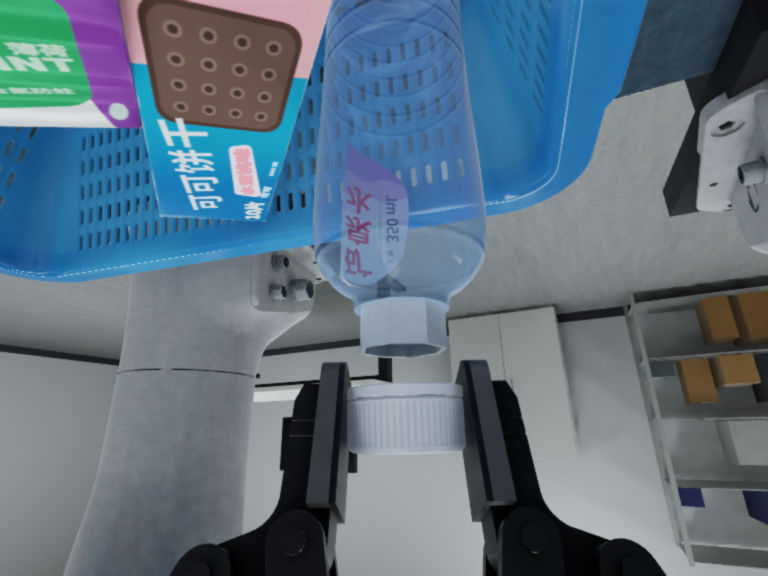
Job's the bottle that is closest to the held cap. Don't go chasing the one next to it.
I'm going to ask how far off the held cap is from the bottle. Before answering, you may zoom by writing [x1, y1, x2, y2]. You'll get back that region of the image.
[320, 310, 490, 480]
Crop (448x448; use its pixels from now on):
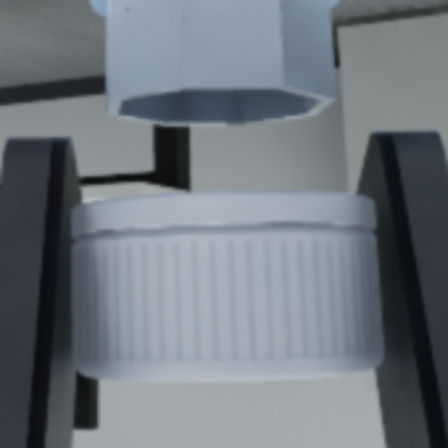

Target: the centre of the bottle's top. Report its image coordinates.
[218, 107]

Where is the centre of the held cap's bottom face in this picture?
[221, 205]

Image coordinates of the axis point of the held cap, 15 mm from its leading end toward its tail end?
[227, 351]

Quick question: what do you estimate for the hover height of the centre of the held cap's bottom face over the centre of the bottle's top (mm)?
11.4 mm

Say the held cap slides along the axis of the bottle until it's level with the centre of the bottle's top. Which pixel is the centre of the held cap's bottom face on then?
[218, 101]

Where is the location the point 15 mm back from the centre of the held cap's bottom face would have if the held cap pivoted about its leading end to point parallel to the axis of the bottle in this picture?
[226, 351]

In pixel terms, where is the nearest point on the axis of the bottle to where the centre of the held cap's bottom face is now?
[221, 208]

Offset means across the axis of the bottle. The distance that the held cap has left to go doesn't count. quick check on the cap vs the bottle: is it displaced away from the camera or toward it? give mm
toward the camera, 4.0 mm

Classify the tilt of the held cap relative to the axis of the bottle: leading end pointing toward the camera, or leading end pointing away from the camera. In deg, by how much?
0°
